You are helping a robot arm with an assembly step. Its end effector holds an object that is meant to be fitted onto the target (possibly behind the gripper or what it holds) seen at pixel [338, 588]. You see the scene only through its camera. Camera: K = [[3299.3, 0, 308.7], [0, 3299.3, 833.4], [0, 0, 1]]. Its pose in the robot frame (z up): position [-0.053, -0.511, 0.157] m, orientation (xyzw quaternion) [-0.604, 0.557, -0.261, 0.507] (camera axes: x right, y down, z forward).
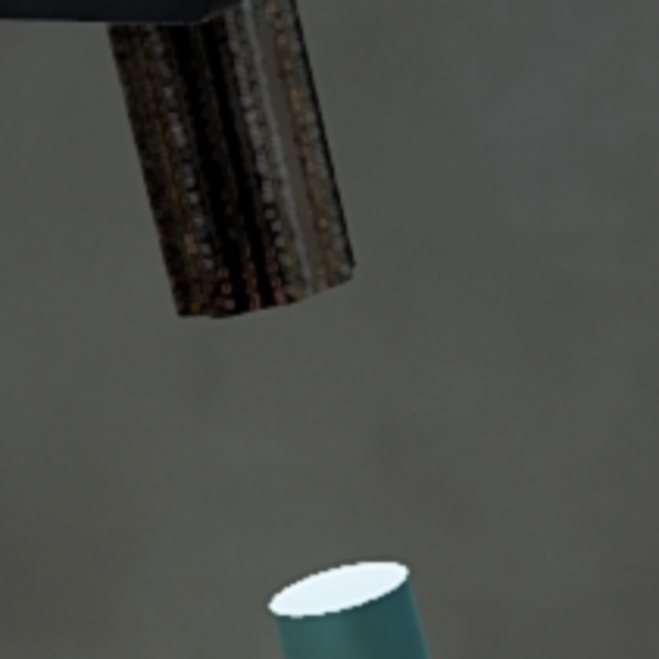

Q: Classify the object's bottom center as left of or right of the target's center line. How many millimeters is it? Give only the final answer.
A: right, 1 mm

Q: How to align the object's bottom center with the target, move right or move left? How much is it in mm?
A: left, 1 mm

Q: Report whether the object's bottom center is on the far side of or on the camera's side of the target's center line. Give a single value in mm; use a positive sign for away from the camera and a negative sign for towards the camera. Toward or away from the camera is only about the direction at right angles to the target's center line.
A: 4

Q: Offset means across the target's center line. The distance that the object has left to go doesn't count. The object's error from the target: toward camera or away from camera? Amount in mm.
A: Away from camera, 4 mm.

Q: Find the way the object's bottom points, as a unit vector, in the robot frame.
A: [0.00, 0.03, -1.00]

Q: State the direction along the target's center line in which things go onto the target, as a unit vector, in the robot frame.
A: [0.00, 0.00, -1.00]

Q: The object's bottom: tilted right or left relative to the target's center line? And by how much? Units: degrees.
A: left, 1°

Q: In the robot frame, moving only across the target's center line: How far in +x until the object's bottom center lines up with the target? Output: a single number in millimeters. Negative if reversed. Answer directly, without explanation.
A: -4

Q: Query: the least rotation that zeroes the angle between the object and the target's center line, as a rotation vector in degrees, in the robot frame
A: [-2, 0, 0]

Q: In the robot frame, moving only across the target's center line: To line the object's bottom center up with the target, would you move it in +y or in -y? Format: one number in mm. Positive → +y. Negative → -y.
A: -1
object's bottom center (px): (266, 289)
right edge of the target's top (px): (408, 570)
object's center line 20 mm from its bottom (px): (209, 46)
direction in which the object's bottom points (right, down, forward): [0.22, 0.91, 0.36]
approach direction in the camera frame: [0.25, 0.90, 0.35]
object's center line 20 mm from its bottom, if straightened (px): (202, 48)
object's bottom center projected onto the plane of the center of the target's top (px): (342, 575)
